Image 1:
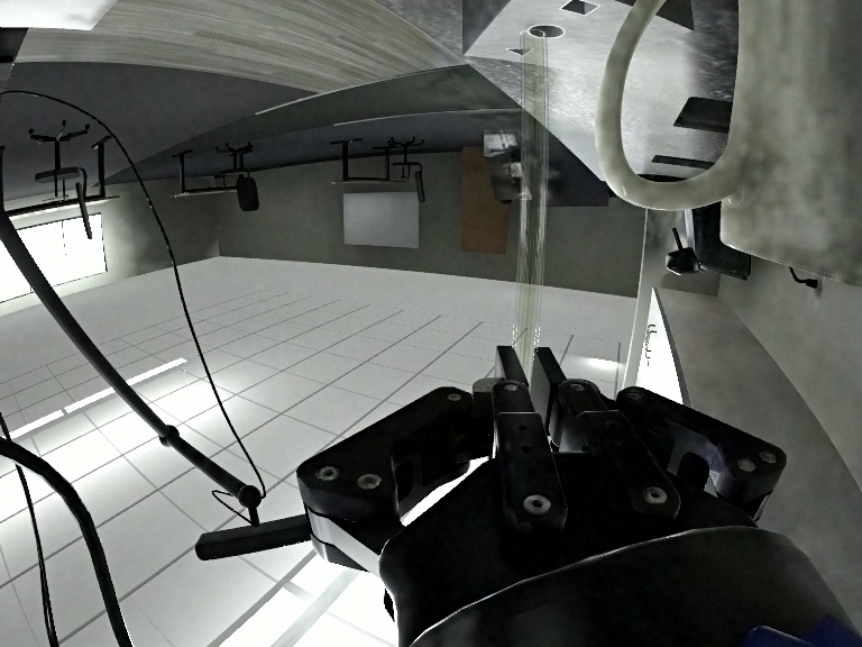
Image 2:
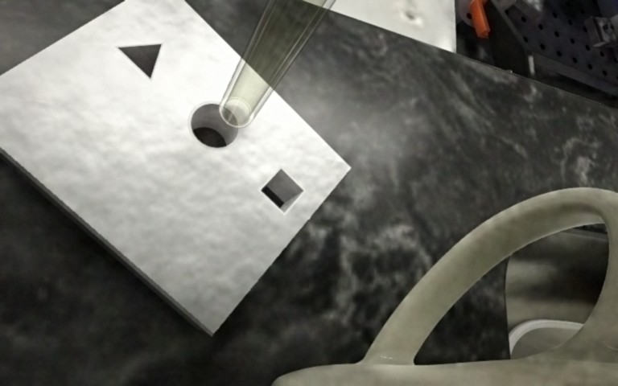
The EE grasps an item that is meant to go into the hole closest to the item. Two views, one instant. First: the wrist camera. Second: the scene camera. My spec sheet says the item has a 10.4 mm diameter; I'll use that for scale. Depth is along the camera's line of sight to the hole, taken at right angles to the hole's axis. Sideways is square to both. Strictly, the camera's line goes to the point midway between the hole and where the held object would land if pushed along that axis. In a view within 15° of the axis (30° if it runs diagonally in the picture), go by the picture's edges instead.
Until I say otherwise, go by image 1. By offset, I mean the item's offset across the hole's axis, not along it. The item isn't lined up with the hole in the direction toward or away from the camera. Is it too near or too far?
Too near

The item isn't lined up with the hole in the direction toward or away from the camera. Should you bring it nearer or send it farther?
Farther

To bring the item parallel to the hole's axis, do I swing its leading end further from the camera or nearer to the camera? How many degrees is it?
nearer, 1°

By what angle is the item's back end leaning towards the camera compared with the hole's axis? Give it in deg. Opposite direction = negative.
1

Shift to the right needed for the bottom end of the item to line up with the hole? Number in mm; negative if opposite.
5.2

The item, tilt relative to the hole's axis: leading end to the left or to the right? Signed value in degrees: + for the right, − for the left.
0
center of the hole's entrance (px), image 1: [546, 31]
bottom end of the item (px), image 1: [533, 34]
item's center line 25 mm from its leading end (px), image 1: [534, 91]
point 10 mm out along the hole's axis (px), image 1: [547, 53]
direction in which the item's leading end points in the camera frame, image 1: [0.01, -0.95, -0.30]
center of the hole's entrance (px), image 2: [215, 125]
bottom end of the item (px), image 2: [236, 111]
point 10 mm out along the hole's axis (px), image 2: [221, 111]
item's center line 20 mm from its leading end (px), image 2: [255, 78]
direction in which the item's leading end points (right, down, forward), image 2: [-0.40, 0.23, 0.89]
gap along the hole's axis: 3.0 mm
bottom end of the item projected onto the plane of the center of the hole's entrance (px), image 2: [234, 116]
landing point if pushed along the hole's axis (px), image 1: [532, 27]
